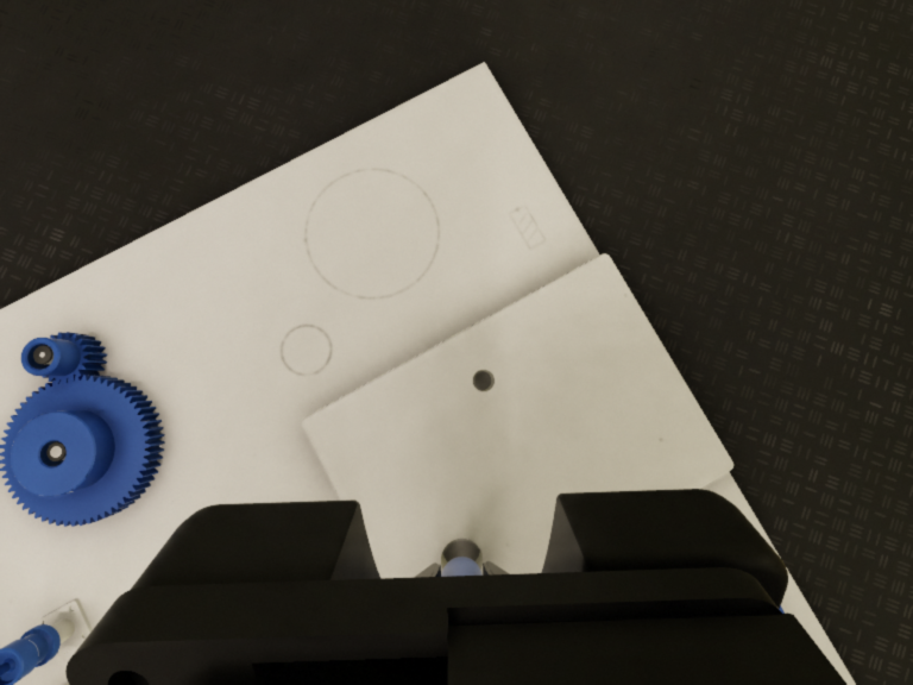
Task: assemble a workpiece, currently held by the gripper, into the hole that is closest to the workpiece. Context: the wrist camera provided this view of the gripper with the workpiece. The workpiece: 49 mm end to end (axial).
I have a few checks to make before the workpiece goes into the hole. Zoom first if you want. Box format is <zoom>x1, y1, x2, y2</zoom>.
<zoom>430, 500, 550, 620</zoom>
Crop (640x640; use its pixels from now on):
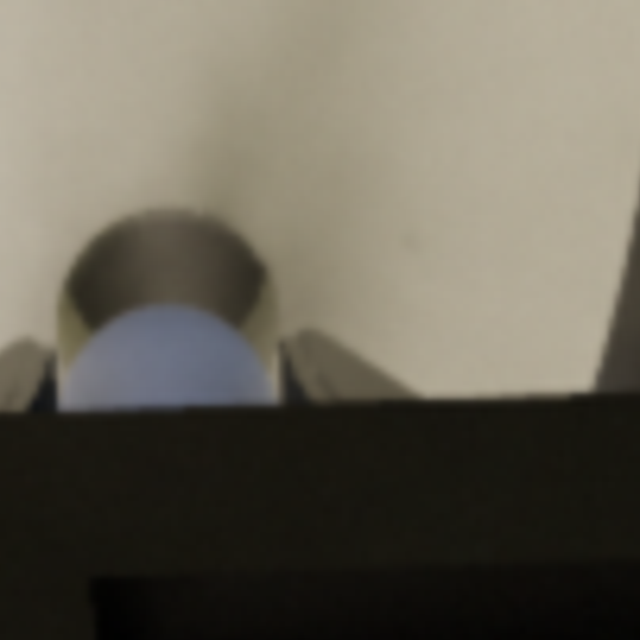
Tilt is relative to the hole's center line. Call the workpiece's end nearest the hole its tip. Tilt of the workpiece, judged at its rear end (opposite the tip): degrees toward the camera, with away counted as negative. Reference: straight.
14°
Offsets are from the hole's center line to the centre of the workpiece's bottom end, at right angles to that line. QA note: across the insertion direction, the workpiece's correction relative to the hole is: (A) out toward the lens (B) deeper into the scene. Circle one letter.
A
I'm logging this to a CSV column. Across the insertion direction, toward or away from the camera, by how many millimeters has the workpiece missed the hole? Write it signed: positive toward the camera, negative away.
-4
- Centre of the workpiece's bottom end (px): [168, 425]
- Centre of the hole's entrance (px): [168, 323]
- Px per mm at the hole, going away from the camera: 13.7
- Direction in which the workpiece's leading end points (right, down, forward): [0.01, 0.34, 0.94]
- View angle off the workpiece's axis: 9°
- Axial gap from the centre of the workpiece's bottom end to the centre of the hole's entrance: 9 mm
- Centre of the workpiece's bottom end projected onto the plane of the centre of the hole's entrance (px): [165, 372]
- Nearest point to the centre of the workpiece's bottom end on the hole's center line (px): [171, 374]
